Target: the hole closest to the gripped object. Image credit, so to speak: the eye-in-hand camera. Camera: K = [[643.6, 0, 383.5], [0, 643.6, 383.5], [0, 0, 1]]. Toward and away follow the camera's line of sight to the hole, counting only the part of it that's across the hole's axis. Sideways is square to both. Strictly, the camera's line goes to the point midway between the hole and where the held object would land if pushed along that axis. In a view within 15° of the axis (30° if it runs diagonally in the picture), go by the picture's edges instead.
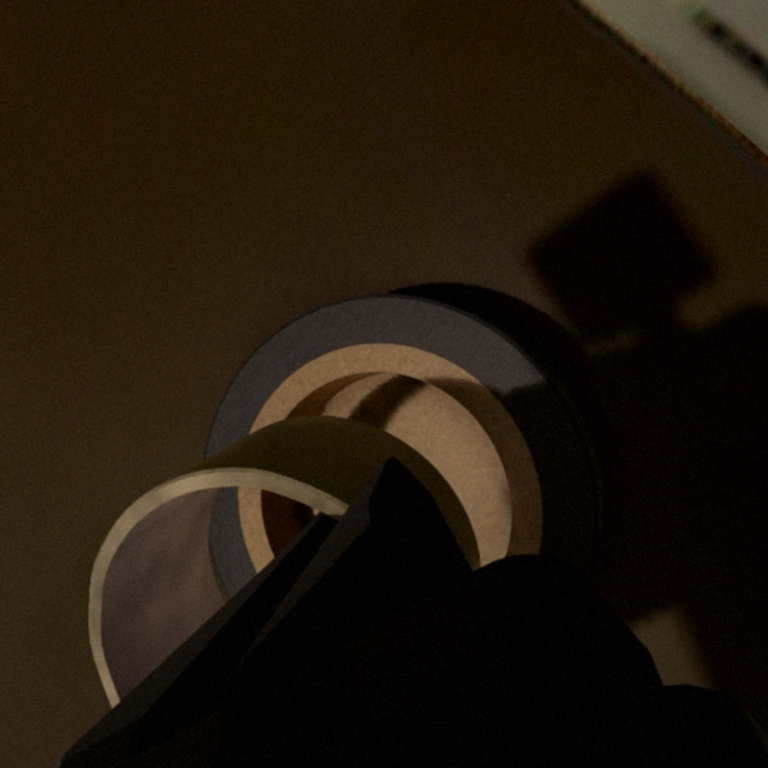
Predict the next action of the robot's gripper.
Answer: Tilt the gripped object's tail end 11° toward the top of the picture, pivoting on its leading end. Shift the gripped object 7.0 mm toward the top of the picture and 5.6 mm nearer to the camera. Then slide it straight in.
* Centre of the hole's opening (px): (377, 505)
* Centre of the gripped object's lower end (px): (330, 561)
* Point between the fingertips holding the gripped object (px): (387, 490)
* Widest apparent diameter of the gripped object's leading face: 303 px
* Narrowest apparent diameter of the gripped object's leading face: 261 px
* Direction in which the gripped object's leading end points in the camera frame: [0.26, -0.19, 0.95]
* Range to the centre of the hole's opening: 21.5 cm
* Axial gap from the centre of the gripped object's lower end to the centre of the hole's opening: 33.7 mm
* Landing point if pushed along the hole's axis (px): (374, 532)
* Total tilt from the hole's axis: 11°
